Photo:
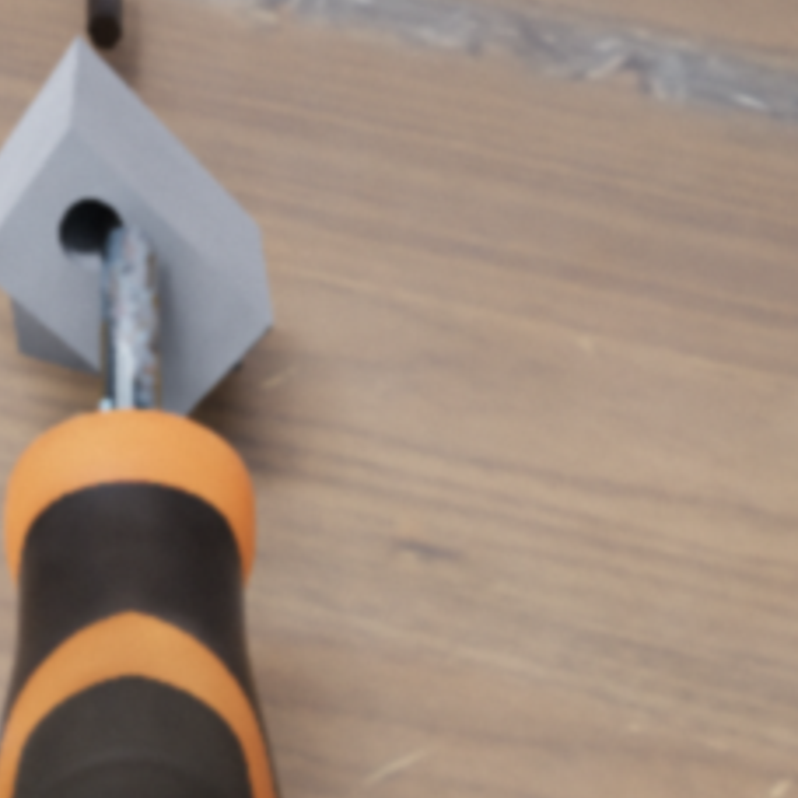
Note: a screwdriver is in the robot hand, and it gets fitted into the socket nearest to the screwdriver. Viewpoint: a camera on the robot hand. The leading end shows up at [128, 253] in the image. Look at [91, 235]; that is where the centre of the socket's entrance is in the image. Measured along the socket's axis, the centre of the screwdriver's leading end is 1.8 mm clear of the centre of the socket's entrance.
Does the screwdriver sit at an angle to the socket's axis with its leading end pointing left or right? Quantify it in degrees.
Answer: 1° left
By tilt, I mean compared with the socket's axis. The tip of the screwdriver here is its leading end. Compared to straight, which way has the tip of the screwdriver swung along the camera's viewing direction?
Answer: Toward the camera
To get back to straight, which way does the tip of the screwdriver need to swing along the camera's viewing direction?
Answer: Away from the camera
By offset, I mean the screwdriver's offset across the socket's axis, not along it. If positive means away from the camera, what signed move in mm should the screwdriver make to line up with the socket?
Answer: -1.3 mm
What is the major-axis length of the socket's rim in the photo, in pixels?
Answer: 72
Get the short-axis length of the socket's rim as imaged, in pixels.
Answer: 65
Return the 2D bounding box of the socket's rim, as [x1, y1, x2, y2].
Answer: [58, 198, 124, 270]
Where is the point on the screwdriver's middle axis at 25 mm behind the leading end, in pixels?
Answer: [129, 373]
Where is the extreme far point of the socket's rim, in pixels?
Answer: [91, 270]
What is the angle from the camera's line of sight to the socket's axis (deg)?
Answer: 22
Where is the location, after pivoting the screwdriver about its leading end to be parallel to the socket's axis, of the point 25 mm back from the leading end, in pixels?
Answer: [127, 338]
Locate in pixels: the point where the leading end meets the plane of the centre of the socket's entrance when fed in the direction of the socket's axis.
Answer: [128, 247]
